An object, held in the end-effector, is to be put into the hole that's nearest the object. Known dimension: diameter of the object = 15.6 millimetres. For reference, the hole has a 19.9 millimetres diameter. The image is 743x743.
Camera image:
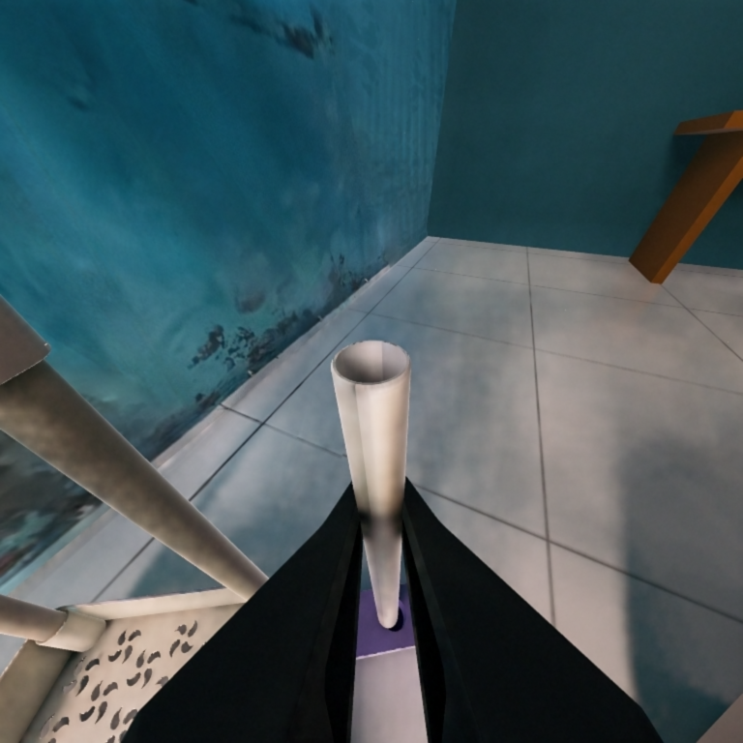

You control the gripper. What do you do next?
Swing the object's rear end 3.3° to the right and 2.5° toward the bottom of the picture, pivoting on its leading end. Move the object 5.3 mm to the right. Then slide it straight in.

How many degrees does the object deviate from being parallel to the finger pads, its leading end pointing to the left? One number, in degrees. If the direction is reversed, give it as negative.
-0.3
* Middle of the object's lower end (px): (387, 614)
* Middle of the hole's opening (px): (393, 613)
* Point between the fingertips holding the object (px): (380, 488)
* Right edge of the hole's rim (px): (406, 613)
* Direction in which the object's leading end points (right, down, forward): [0.05, 0.79, 0.61]
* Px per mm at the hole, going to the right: 1.2
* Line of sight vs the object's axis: 8.4°

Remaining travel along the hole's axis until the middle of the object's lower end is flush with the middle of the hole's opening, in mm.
Hard to tell when looking along the axis: probably 0 to 25 mm. A side view would help.
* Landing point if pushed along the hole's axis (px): (387, 615)
